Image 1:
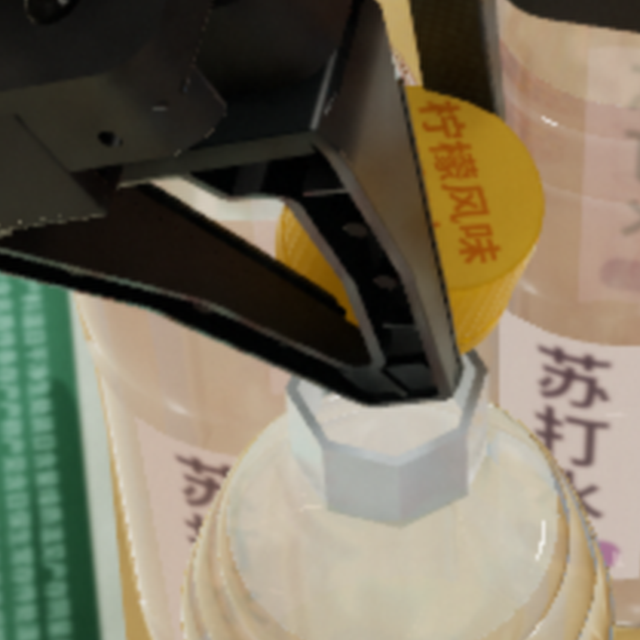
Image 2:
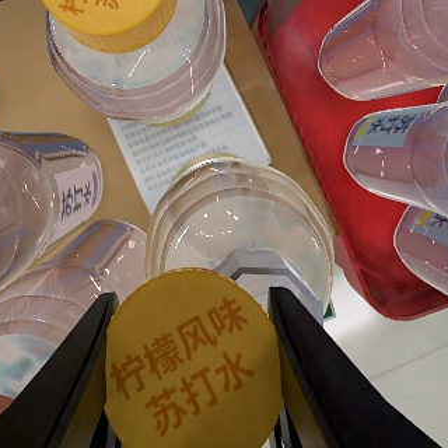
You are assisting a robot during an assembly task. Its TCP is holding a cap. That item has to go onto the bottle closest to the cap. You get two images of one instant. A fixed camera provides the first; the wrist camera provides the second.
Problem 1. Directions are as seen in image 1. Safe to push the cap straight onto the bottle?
No. Tilt the cap's tail end 15° to the left and 5° away from the viewer, pivoting on its leading end. Shift the cap 2 mm to the left and 15 mm toward the viewer. Then push it straight on.
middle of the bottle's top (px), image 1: [386, 379]
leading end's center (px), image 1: [393, 259]
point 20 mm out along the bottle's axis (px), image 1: [382, 292]
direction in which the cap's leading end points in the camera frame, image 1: [-0.30, 0.45, 0.84]
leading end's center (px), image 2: [191, 351]
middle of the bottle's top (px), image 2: [263, 327]
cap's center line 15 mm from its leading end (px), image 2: [191, 365]
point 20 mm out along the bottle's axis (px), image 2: [281, 376]
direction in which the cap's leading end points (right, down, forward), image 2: [0.06, 0.33, 0.94]
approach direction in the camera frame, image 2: [0.06, 0.05, 1.00]
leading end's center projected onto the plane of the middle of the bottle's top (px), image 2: [192, 339]
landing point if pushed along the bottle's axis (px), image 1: [394, 282]
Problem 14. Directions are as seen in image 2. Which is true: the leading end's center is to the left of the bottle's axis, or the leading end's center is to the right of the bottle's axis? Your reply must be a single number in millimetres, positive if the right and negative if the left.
-15
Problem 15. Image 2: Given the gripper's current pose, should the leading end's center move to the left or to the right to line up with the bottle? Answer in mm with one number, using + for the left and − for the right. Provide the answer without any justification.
-15
